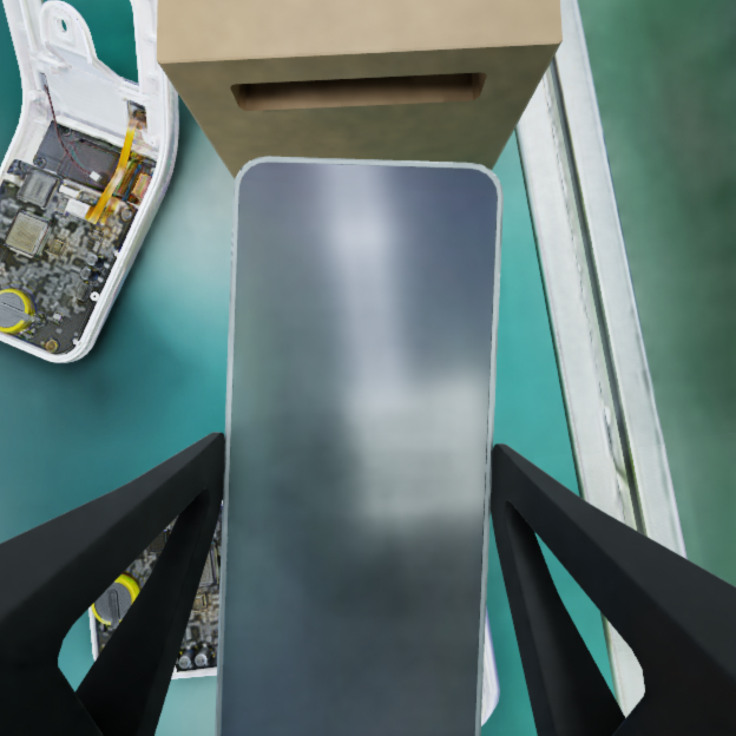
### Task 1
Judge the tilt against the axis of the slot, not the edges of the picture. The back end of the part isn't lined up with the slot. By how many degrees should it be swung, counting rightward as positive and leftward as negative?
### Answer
+3.7°
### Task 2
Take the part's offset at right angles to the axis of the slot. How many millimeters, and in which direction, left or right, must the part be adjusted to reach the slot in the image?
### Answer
2.6 mm, left
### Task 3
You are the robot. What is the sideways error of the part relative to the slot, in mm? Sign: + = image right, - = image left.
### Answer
+2.6 mm
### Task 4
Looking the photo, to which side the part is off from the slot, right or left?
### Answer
Right
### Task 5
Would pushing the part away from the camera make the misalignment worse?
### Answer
No
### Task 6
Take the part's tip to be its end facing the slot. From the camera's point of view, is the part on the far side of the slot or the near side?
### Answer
The near side
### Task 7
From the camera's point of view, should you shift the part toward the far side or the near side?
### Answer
The far side
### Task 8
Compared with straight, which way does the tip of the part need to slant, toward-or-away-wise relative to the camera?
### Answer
Away from the camera
